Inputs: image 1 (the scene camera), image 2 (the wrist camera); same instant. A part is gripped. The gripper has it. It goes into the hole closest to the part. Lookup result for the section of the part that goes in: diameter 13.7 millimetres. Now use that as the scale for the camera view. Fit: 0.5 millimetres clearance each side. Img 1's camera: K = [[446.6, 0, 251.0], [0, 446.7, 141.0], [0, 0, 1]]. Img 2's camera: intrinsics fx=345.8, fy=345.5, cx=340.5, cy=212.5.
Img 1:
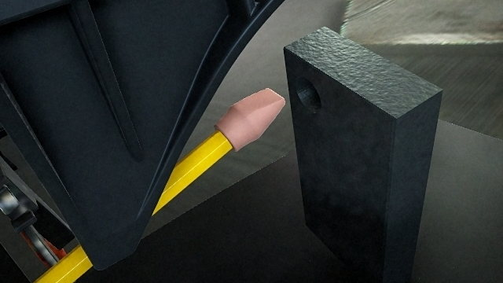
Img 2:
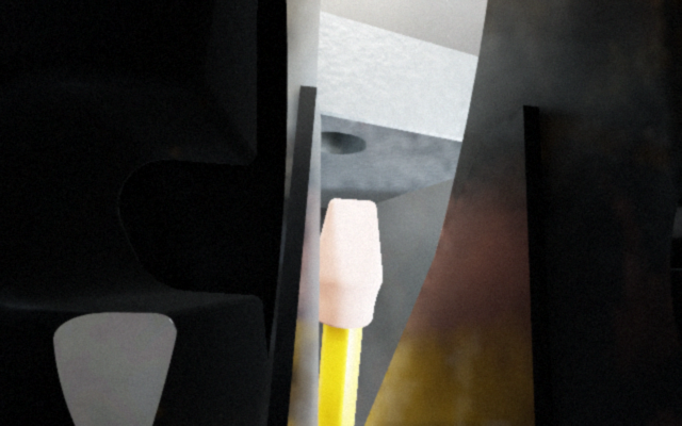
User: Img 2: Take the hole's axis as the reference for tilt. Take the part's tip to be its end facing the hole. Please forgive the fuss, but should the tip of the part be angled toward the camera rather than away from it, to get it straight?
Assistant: No

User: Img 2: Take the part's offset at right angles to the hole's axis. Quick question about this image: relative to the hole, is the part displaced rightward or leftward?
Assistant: It's displaced rightward.

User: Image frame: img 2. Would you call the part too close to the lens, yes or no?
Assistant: Yes

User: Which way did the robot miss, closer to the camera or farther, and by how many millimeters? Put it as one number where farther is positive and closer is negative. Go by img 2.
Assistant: -7.9 mm

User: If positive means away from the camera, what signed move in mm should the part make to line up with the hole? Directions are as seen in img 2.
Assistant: +7.9 mm
